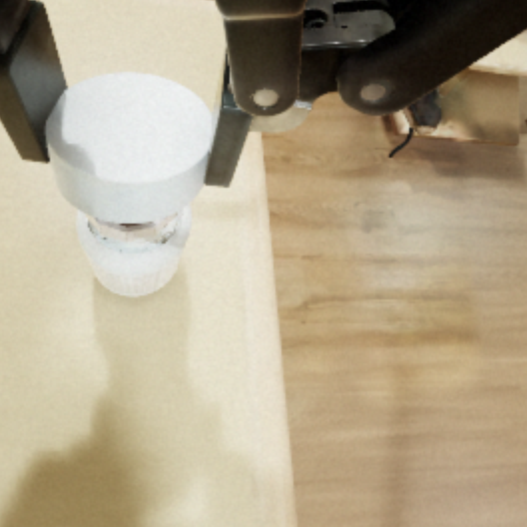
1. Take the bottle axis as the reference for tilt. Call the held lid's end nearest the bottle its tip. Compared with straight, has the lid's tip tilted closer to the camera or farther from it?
Closer to the camera.
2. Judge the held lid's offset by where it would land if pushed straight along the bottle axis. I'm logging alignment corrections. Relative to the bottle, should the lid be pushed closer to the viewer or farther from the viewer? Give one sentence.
It should be pushed farther from the viewer.
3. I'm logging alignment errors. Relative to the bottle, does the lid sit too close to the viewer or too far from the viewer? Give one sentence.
It sits too close to the viewer.
